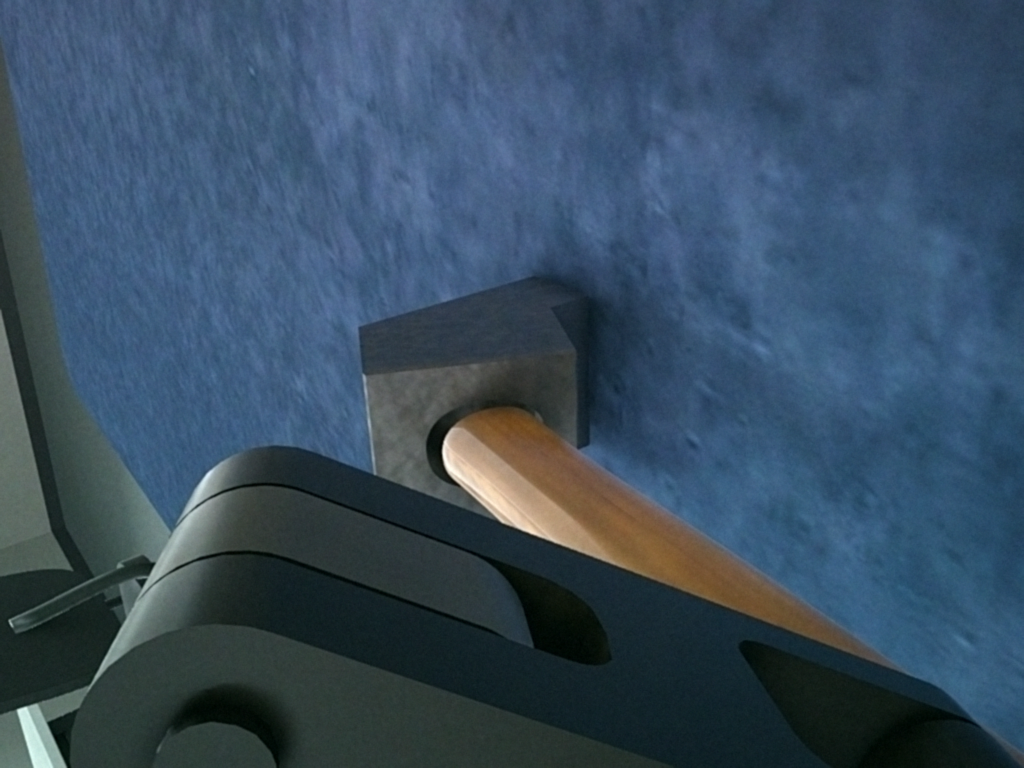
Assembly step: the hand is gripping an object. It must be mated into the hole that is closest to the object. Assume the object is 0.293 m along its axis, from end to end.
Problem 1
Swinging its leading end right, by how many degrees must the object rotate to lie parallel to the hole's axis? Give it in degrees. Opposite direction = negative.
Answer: +12.8
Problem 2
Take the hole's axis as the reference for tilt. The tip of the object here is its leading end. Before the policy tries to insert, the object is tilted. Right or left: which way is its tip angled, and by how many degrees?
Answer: Left, 12.8 degrees
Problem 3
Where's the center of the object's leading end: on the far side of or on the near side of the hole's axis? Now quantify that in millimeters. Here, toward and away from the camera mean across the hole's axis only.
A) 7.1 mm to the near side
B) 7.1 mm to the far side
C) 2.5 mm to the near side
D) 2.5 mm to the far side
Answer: C
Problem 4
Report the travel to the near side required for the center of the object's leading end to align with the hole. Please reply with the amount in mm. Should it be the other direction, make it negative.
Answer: -2.5
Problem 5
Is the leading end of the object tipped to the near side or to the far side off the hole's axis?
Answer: far side
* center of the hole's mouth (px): (487, 444)
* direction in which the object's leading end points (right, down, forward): [-0.34, -0.22, 0.91]
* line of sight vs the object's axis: 25.0°
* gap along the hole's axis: 5.3 mm
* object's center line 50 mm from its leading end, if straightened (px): (526, 551)
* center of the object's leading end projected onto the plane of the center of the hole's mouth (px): (487, 435)
